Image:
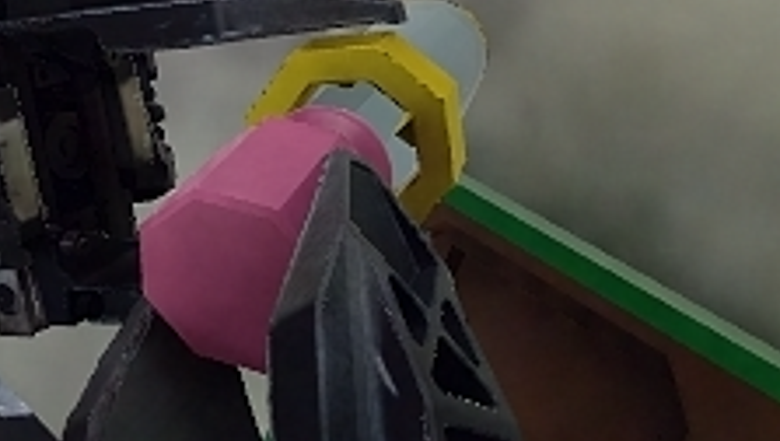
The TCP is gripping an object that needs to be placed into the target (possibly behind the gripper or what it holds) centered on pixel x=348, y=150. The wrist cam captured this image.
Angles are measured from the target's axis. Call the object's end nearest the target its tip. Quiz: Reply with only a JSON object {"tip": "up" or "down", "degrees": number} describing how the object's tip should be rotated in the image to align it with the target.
{"tip": "down", "degrees": 9}

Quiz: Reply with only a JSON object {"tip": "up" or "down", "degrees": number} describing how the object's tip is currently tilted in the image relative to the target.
{"tip": "up", "degrees": 9}

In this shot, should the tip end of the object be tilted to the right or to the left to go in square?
It should be tilted to the left.

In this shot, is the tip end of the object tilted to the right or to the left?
It's tilted to the right.

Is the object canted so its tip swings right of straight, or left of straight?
Right
